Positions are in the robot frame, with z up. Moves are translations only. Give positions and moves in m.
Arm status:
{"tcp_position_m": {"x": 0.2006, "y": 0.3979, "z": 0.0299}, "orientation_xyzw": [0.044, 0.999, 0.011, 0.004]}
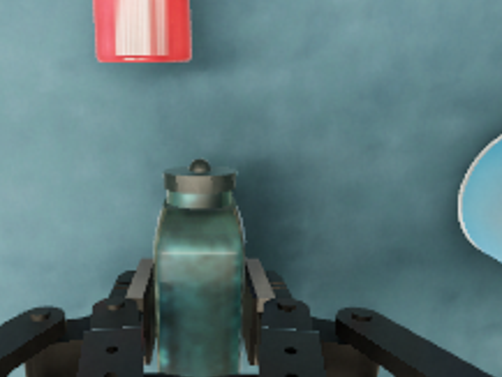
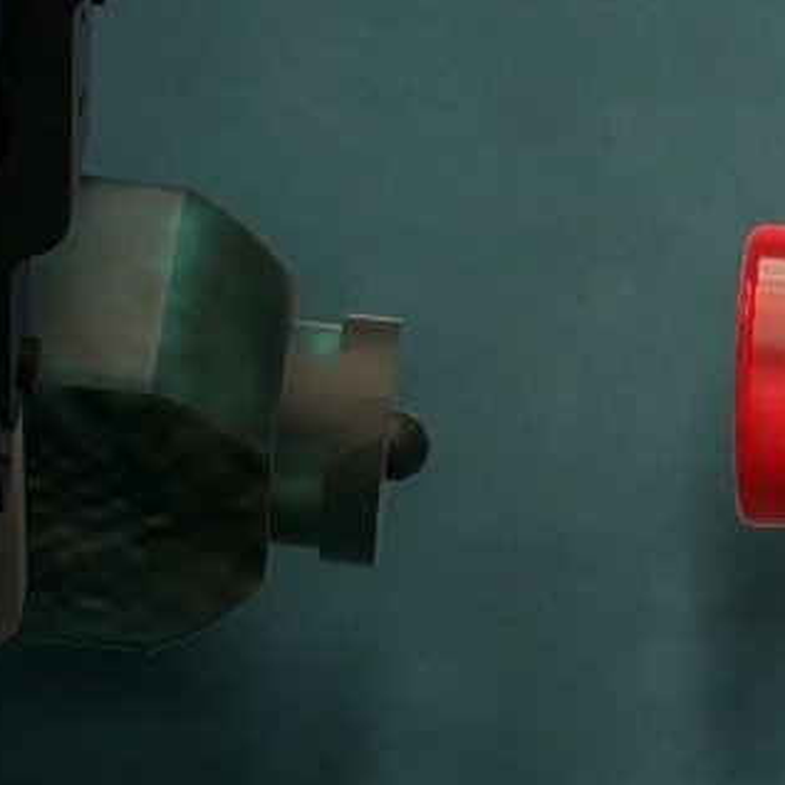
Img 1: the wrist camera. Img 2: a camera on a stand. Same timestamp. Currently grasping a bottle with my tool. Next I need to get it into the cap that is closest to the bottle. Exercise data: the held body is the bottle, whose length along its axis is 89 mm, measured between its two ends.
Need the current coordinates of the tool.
{"x": 0.2006, "y": 0.3979, "z": 0.0299}
